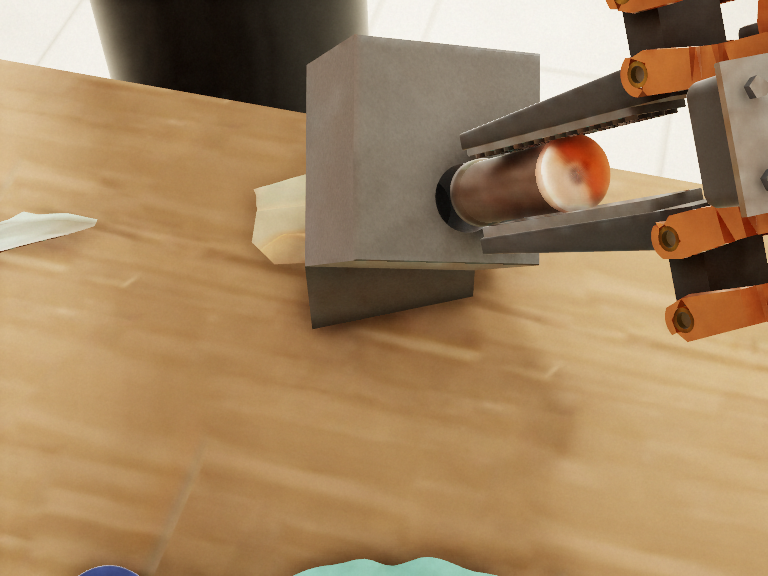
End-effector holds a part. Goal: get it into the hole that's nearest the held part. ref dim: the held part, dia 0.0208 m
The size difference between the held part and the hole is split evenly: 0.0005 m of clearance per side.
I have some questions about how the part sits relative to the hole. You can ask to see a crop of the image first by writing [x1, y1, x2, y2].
[400, 90, 660, 350]
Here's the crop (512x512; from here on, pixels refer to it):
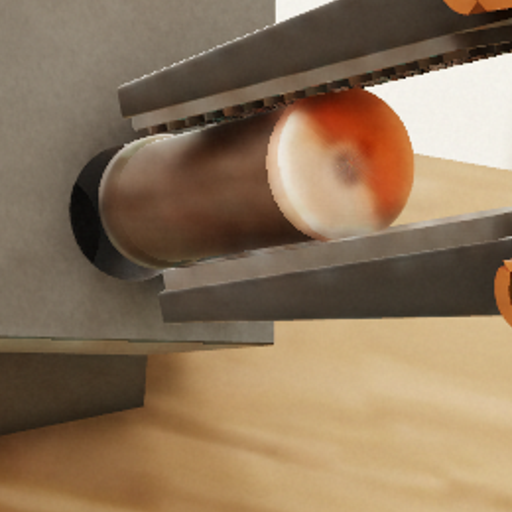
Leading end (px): (156, 203)
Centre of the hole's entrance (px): (131, 212)
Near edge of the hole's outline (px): (71, 225)
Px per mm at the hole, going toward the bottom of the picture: 6.3
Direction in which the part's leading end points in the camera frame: [-0.36, 0.01, 0.93]
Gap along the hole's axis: 6 mm
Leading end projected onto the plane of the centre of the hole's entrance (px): (138, 207)
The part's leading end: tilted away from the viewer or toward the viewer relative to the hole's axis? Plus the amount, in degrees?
1 degree away
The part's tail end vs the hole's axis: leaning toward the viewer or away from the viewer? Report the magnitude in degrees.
1 degree toward
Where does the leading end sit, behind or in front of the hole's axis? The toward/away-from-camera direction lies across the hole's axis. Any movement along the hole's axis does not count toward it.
Behind
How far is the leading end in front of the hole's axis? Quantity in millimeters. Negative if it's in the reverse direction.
-1
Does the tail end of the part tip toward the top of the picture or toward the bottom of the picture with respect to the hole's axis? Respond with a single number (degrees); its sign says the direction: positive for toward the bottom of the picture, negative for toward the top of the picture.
0
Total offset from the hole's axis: 2 mm
